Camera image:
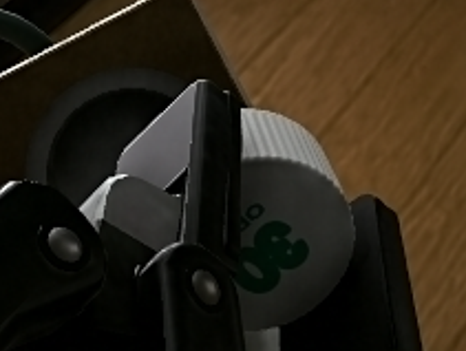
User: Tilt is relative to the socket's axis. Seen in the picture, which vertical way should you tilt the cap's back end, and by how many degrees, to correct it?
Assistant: Up, 16°
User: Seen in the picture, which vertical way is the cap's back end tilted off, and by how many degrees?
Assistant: Down, 16°
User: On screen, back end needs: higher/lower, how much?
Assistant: Higher, 16°
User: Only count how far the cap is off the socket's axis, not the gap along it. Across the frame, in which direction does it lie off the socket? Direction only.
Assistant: right
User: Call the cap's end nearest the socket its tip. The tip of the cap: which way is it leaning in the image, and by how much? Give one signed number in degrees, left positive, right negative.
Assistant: 8°
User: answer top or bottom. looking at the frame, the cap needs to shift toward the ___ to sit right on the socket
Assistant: bottom
